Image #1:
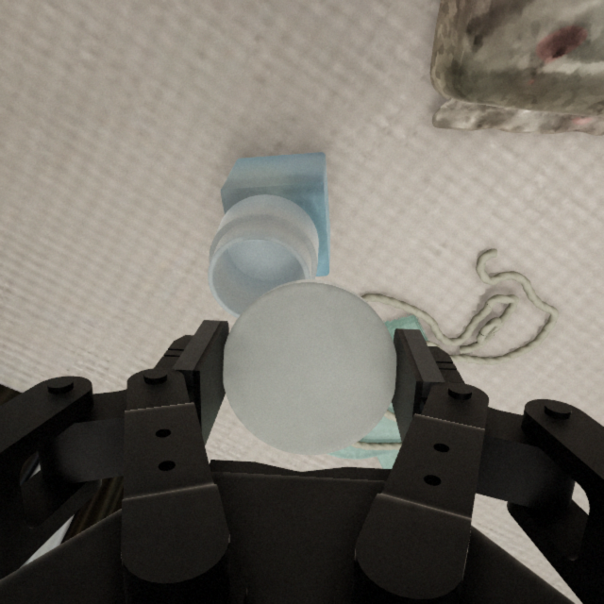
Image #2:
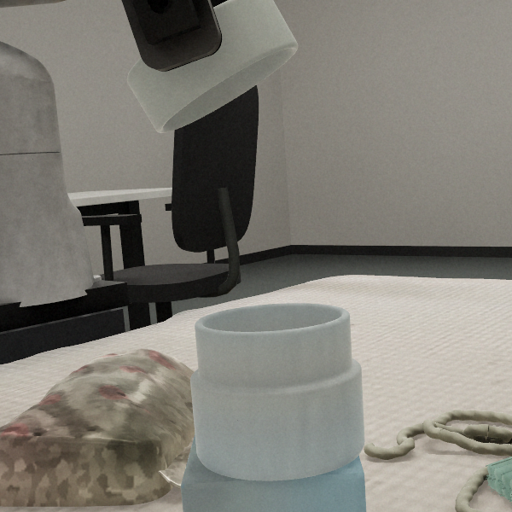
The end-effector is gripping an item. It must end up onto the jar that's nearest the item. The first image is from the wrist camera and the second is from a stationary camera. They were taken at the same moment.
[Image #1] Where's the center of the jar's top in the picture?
(258, 282)

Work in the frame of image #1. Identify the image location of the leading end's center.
(310, 358)

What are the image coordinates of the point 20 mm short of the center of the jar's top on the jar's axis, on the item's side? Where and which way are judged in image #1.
(252, 306)

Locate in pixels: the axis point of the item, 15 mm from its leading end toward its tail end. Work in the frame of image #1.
(309, 368)

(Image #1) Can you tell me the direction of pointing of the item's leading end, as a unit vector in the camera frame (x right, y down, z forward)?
[0.05, -0.09, 0.99]

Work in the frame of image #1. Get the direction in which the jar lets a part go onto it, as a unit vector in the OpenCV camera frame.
[0.05, -0.53, 0.84]

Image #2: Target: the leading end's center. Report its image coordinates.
(228, 91)

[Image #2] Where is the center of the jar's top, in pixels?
(272, 316)

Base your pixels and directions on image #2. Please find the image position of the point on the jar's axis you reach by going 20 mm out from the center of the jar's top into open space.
(267, 247)

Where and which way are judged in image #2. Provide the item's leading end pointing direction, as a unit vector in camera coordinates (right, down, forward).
[0.51, 0.85, 0.14]

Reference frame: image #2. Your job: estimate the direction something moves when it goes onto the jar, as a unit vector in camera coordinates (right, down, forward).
[0.06, 0.98, 0.20]

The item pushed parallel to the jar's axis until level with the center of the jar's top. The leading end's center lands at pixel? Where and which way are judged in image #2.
(244, 303)

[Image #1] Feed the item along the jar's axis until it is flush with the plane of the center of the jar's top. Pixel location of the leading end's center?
(316, 260)

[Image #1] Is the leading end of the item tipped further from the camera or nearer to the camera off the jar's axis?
further

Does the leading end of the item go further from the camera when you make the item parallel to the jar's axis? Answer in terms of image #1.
no

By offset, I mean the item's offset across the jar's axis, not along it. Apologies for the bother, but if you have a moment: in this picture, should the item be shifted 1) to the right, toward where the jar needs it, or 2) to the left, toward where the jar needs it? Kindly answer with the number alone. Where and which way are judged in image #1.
2

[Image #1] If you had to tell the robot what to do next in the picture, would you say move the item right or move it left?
I'd say move it left.

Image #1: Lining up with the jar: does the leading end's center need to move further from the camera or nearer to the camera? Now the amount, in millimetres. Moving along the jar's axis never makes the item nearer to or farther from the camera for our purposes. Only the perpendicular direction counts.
further, 15 mm

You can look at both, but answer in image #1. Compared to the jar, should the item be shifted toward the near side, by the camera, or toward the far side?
Toward the far side, 15 mm.
